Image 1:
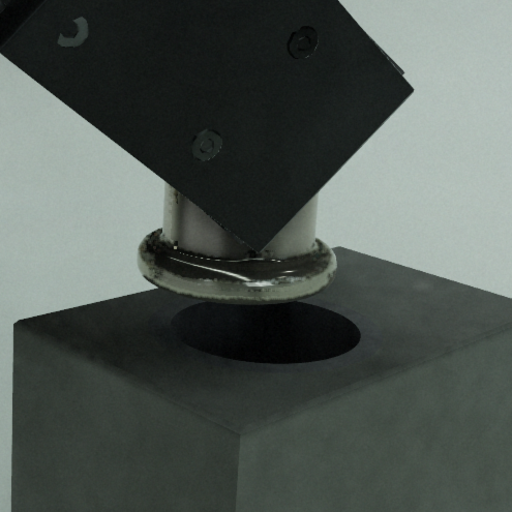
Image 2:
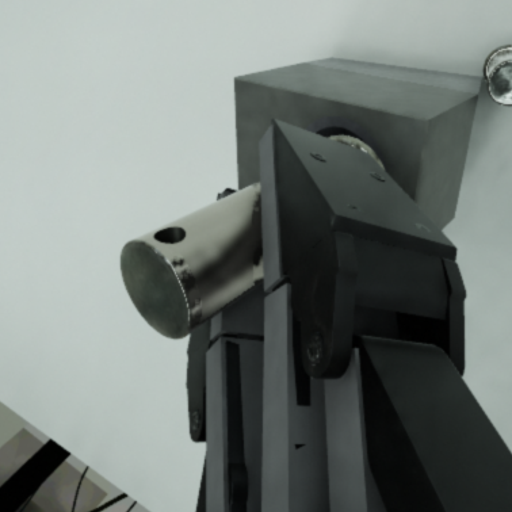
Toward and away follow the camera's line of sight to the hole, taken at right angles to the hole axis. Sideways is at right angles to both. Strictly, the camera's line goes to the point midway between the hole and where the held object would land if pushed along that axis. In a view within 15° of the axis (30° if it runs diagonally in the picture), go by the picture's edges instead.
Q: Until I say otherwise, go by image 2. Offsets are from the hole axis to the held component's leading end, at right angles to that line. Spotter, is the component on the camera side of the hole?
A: Yes
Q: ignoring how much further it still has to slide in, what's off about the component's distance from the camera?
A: it's too close
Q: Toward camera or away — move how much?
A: 10 mm away from the camera.
